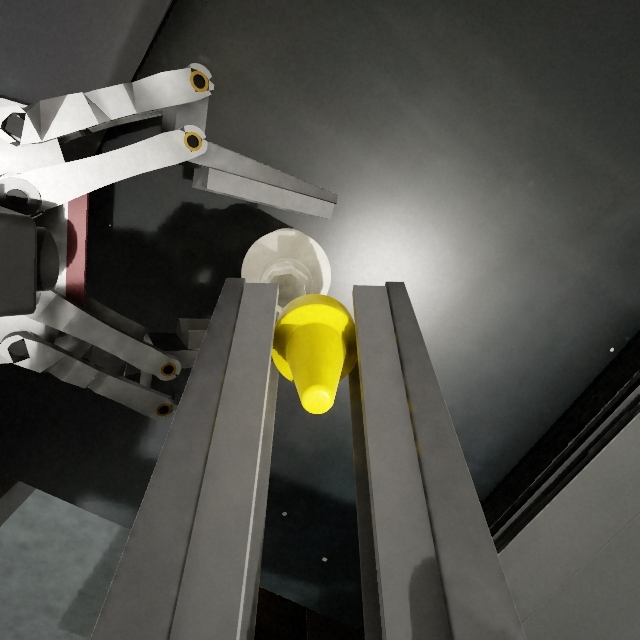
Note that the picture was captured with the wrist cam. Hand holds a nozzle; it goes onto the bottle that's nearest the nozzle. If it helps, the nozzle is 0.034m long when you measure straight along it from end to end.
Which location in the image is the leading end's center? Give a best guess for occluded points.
(314, 331)
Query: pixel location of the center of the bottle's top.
(285, 293)
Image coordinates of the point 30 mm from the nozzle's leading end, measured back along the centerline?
(317, 389)
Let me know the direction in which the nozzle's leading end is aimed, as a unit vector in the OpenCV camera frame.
[-0.03, -0.29, 0.96]
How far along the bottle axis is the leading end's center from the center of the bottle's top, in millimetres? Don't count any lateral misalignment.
Hard to tell when looking along the axis: roughly 14 to 26 mm. A side view would settle it.
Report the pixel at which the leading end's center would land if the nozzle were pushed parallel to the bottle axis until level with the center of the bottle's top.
(310, 312)
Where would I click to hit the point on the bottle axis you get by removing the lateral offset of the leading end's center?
(285, 309)
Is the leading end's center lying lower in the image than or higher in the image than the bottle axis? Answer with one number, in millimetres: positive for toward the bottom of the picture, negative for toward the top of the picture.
+6.0
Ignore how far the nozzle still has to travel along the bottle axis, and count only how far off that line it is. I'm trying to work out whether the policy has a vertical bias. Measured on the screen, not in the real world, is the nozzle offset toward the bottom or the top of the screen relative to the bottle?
Bottom
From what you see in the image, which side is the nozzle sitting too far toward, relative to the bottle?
The right
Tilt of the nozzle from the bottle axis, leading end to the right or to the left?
right
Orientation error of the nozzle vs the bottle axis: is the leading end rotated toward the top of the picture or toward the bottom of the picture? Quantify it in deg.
up, 1.0°
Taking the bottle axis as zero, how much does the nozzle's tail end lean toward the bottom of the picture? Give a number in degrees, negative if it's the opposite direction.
+1.0
